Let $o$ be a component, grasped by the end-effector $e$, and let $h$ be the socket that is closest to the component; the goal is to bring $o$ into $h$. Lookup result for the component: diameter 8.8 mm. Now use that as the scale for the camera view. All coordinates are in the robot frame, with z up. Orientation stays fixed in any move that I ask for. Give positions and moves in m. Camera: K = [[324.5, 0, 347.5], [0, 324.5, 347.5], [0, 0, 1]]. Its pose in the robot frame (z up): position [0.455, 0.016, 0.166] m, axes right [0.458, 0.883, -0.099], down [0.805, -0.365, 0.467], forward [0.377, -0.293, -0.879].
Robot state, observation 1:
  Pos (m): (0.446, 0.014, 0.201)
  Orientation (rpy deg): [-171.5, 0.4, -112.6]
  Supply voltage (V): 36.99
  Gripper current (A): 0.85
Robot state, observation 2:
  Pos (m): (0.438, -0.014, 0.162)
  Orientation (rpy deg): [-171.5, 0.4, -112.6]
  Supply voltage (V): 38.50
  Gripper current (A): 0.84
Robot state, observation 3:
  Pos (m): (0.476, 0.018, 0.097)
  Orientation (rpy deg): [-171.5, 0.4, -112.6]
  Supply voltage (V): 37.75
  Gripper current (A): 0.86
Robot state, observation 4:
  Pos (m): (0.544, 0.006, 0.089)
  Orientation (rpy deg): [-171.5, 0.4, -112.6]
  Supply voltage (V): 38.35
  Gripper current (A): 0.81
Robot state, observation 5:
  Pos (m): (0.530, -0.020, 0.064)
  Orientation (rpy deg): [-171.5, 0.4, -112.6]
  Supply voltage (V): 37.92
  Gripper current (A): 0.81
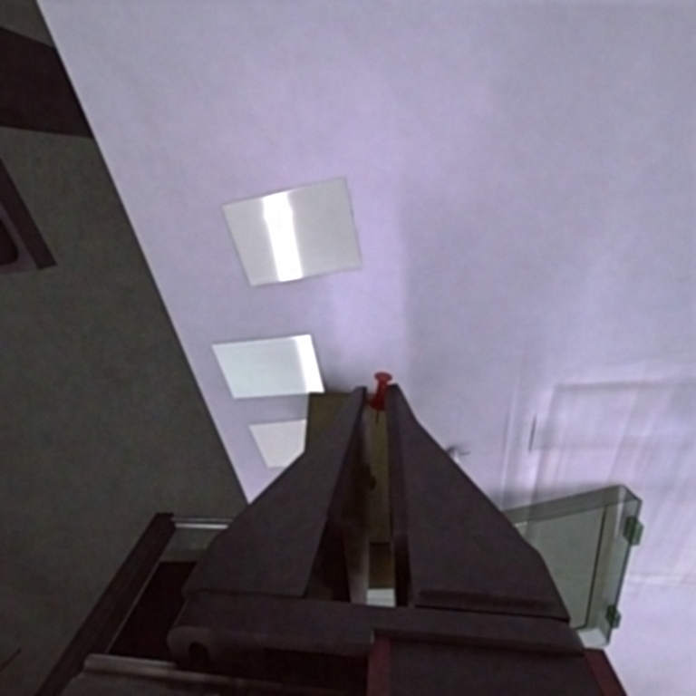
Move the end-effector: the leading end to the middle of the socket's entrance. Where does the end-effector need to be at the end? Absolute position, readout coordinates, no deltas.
(0.555, -0.038, 0.065)
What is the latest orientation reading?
[-171.5, 0.4, -112.6]
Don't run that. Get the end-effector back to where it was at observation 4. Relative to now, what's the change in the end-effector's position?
(0.014, 0.026, 0.025)
